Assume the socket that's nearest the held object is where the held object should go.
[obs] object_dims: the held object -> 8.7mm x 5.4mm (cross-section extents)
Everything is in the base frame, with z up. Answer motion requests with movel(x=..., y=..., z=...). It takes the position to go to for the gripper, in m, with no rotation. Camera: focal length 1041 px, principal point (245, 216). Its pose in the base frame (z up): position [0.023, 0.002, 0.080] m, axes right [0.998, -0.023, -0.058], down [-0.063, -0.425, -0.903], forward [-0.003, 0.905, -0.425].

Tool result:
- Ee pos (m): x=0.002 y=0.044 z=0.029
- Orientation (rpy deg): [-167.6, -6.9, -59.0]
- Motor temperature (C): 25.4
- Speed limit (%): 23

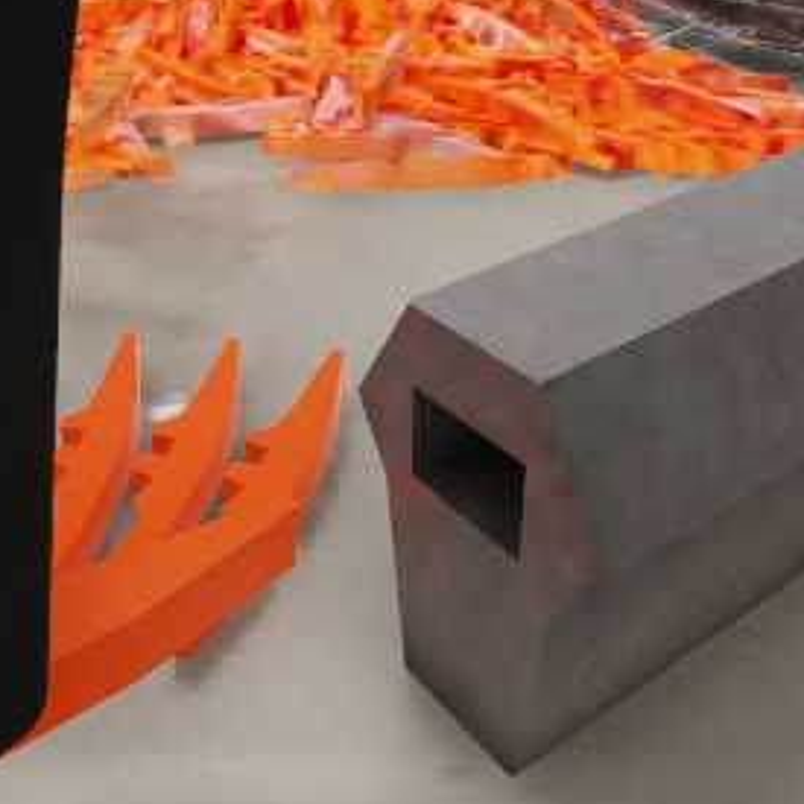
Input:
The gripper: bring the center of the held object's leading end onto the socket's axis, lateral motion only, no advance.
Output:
movel(x=0.002, y=0.044, z=0.027)
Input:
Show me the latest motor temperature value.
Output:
25.4 C
